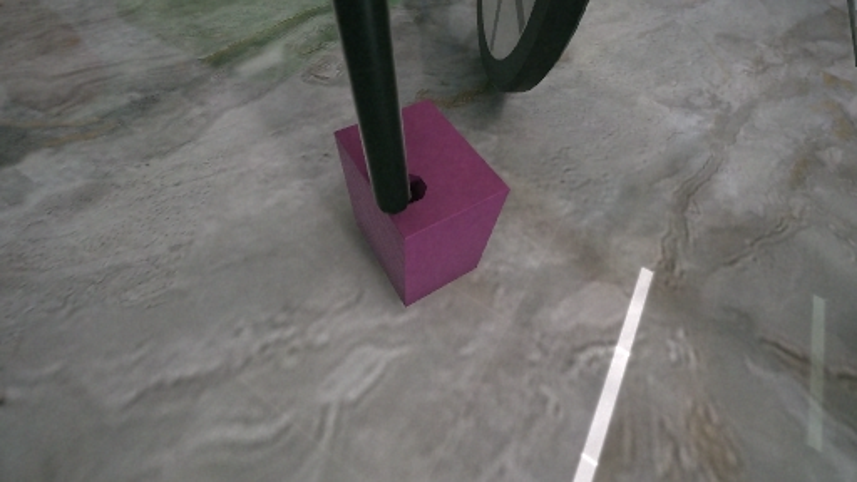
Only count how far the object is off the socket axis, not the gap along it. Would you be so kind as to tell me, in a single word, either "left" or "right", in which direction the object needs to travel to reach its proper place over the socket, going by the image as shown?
right

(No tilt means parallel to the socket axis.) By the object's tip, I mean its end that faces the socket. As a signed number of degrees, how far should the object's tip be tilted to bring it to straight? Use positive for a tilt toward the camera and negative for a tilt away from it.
-13°

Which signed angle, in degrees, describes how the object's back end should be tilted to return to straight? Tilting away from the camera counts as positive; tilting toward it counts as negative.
-13°

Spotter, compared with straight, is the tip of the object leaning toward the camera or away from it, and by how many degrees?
Toward the camera, 13°

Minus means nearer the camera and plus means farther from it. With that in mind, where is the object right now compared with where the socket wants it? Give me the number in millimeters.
-6.3 mm

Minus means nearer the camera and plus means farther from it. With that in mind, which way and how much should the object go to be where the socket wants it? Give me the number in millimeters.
+6.3 mm

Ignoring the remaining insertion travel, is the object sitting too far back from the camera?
No.

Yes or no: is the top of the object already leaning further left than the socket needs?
yes

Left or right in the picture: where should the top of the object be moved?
Right
